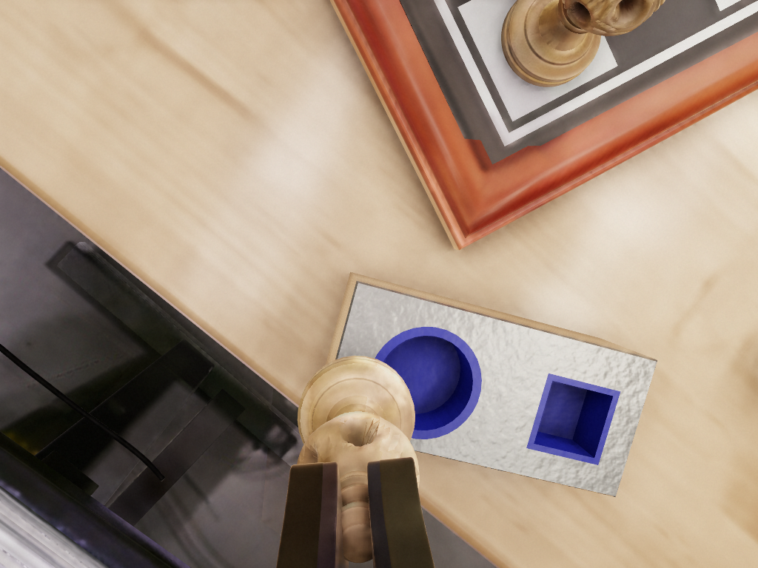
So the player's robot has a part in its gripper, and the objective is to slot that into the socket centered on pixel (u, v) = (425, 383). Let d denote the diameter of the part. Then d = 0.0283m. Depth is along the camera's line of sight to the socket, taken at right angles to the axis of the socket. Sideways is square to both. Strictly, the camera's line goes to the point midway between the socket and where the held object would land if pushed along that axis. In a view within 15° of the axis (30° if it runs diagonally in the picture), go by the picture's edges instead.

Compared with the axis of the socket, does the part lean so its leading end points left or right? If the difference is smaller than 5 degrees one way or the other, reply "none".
none

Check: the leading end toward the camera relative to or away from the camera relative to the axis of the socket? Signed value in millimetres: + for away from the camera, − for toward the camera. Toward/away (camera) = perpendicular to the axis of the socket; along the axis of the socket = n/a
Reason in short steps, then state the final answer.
Leading end at (356, 410), socket at (425, 383)
Gap along the axis ≈ 27.1 mm
Pushed straight in, it lands at (351, 382)
Its miss has a component of 31.4 px toward the camera
Scale that way ≈ 3.23 px/mm
Offset = 31.4 / 3.23 = 9.7 mm
=> -9.7

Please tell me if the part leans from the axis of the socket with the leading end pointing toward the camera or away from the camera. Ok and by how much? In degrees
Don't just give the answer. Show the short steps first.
If it were straight, the part would be seen about 18° from end-on
It's seen about 14° from end-on
Its tail end leans 18 - 14 = 4° toward the camera, so its leading end points away from the camera
=> 4 degrees away

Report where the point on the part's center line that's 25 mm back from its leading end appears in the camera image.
(356, 441)

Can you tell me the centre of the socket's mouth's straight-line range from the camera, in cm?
17.5 cm

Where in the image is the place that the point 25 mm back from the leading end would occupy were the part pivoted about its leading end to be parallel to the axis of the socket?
(363, 448)

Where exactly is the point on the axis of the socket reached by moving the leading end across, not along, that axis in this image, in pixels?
(444, 411)
